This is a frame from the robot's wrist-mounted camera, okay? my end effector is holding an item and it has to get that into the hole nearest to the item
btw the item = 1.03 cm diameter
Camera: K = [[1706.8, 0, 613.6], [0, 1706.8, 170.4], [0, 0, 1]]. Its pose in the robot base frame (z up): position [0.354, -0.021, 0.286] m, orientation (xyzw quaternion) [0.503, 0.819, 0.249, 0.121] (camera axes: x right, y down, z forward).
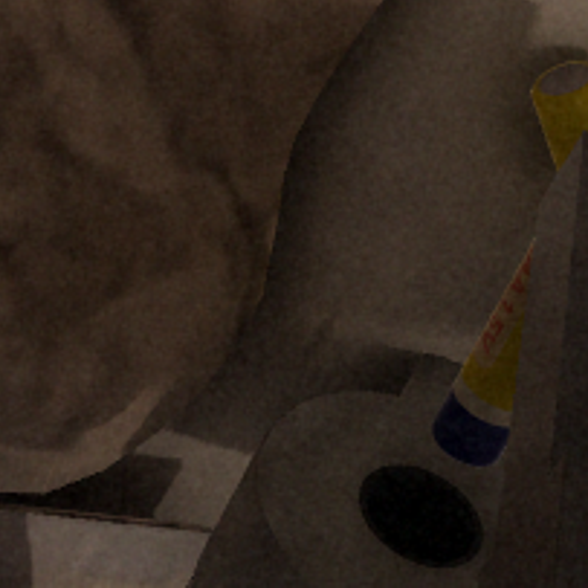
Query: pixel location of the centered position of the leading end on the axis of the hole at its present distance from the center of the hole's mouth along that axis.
(455, 459)

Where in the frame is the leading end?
(459, 451)

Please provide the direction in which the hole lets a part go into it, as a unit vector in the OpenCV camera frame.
[-0.46, 0.76, 0.45]

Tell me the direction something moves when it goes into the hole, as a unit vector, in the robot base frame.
[1.00, 0.00, 0.00]

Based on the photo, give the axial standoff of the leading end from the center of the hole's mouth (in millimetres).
11

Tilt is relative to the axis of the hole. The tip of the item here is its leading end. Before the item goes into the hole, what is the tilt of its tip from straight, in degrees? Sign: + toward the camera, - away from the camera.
+5°

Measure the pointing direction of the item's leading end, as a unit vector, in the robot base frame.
[1.00, -0.01, 0.10]

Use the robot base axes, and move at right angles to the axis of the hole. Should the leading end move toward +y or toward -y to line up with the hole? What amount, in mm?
0 mm

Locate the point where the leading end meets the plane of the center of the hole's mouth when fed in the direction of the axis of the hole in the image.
(425, 506)
